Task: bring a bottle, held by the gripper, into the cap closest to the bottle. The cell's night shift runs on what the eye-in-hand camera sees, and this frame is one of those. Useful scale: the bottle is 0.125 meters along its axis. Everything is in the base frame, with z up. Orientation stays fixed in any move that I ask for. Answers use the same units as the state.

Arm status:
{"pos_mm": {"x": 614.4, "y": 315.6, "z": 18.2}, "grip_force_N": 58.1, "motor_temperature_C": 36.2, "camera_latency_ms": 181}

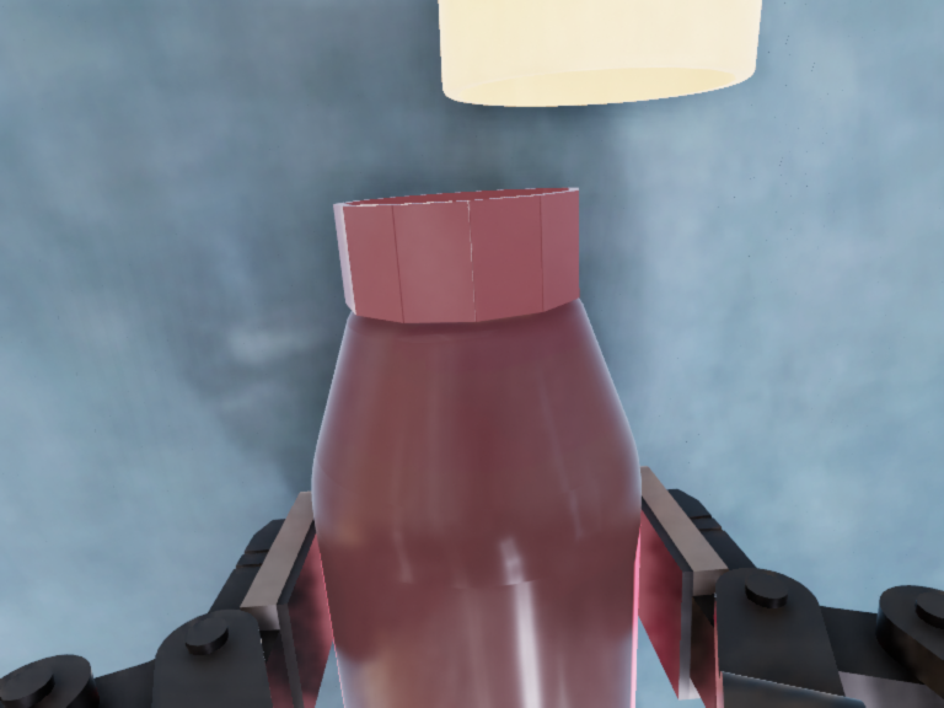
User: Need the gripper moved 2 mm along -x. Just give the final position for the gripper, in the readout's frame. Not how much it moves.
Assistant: {"x": 612.4, "y": 315.6, "z": 18.2}
